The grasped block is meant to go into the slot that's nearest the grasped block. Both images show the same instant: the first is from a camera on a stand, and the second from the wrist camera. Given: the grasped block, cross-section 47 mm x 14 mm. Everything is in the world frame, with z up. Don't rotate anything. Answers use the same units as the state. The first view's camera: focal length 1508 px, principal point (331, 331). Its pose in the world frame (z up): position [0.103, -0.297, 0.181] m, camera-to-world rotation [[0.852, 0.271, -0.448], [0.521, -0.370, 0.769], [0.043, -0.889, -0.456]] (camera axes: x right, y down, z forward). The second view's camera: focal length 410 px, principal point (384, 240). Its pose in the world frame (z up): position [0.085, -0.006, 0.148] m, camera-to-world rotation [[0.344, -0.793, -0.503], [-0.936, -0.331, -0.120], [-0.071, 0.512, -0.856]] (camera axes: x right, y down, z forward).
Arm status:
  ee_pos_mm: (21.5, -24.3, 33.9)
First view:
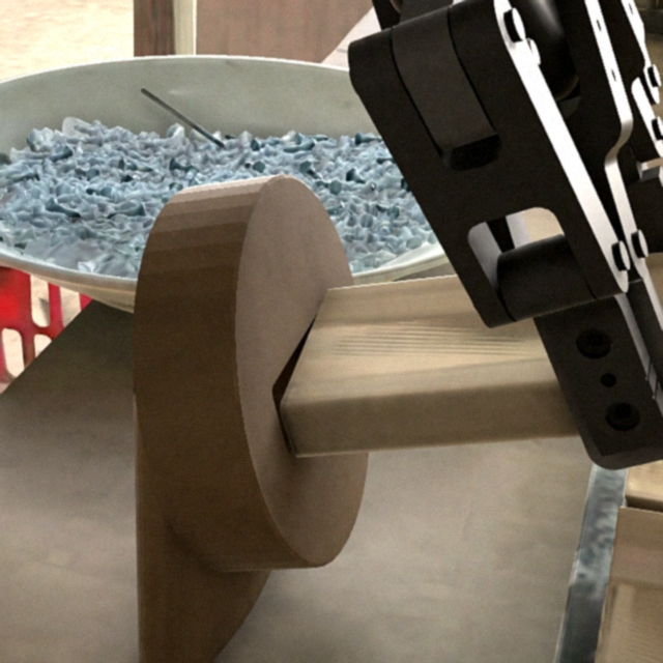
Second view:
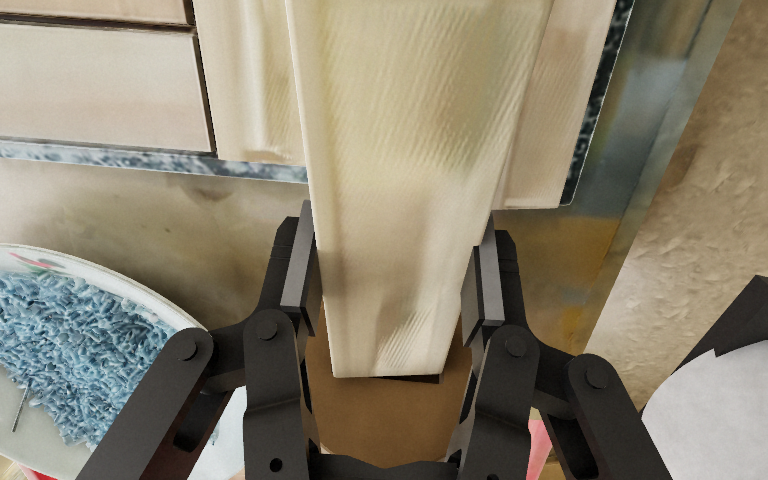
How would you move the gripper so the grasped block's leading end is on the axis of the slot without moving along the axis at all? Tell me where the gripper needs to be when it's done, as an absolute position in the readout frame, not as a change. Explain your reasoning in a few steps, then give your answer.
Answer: Now at (21.5, -24.3, 33.9)
Move by (0.1, -0.5, 0.3)
x: 21.5 + 0.1 = 21.6
y: -24.3 - 0.5 = -24.8
z: 33.9 + 0.3 = 34.2
=> (21.6, -24.8, 34.2)
